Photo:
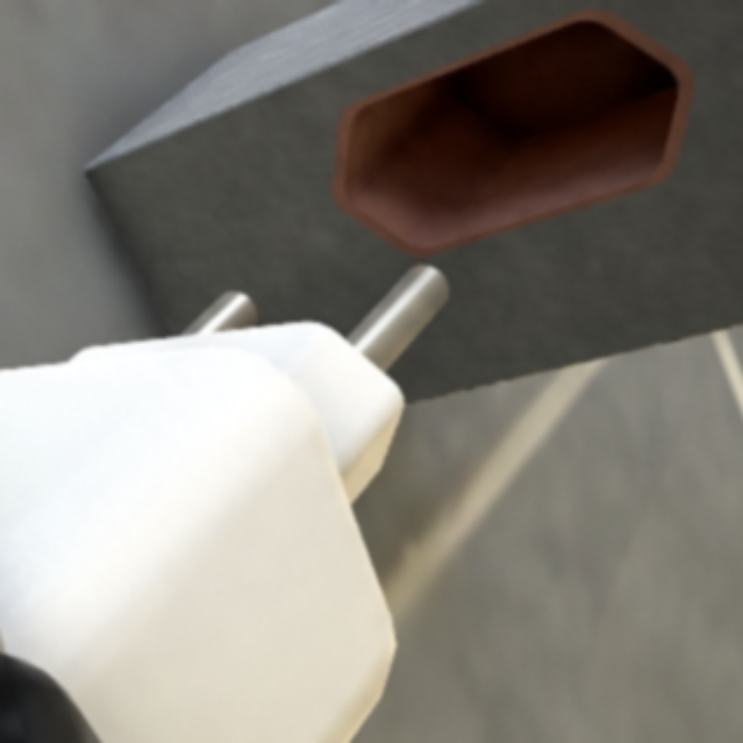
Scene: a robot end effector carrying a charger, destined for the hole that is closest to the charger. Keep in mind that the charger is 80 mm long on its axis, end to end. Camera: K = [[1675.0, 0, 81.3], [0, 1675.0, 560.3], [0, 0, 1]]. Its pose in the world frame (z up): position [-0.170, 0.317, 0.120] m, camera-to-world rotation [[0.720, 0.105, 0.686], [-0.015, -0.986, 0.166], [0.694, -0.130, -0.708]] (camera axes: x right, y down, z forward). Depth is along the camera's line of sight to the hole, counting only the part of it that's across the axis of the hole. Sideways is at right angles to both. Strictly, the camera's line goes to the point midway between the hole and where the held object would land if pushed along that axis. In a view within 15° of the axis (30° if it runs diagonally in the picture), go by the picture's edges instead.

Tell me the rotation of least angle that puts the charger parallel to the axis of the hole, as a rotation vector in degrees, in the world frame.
[0, 1, 0]
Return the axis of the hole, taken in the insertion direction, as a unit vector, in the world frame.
[0.75, 0.66, 0.00]
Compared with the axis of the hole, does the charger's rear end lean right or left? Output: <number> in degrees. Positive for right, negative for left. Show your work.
Leading end at (328, 299)
30 mm back along its center line: (137, 497)
If it were straight, that would be at (142, 498)
The difference has a component of 4.7 px left
At about 14.09 px/mm, that's 4.7 / 14.09 = 0.3 mm
Its rear end leans asin(0.3 / 30) = 1° that way, so its leading end points right
Answer: -1
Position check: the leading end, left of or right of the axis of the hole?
Left
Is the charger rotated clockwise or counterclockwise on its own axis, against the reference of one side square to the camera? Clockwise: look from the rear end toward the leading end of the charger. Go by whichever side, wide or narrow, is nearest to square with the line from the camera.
Clockwise
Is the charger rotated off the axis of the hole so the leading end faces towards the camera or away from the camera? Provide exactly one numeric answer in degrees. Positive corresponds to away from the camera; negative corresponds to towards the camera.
0
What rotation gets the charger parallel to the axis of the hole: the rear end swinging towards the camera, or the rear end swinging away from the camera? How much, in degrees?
0°
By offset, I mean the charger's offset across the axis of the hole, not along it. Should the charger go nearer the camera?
Yes
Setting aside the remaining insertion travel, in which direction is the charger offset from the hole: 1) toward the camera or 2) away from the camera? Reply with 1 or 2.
2
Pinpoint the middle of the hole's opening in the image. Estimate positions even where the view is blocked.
(498, 142)
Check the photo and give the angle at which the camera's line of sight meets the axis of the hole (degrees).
32°
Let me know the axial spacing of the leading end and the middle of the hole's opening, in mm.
24.2 mm
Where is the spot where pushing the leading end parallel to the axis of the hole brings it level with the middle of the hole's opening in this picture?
(445, 174)
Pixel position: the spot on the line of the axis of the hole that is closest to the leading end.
(383, 268)
